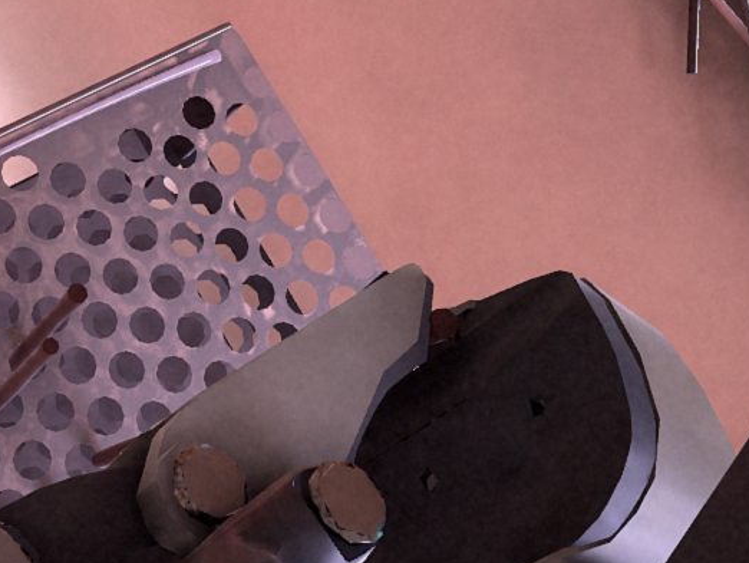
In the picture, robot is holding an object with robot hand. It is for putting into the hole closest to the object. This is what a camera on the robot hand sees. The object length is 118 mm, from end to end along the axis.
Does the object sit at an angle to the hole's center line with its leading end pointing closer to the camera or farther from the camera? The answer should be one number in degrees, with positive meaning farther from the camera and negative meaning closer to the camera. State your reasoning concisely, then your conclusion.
If it were straight, the object would be seen about 19° from end-on
It's seen about 21° from end-on
Its back end leans 21 - 19 = 2° farther from the camera, so its leading end points closer to the camera
Answer: -2

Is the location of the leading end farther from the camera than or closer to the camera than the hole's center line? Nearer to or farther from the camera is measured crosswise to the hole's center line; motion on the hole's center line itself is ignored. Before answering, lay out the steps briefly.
Leading end at (99, 460), hole at (83, 463)
Gap along the axis ≈ 1.0 mm
Pushed straight in, it lands at (97, 461)
Its miss has a component of 14.0 px farther from the camera
Scale that way ≈ 4.69 px/mm
Offset = 14.0 / 4.69 = 3.0 mm
Answer: farther
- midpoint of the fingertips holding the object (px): (394, 279)
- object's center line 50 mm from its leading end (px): (199, 420)
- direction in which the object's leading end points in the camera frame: [-0.31, 0.27, 0.91]
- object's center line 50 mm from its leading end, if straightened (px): (191, 424)
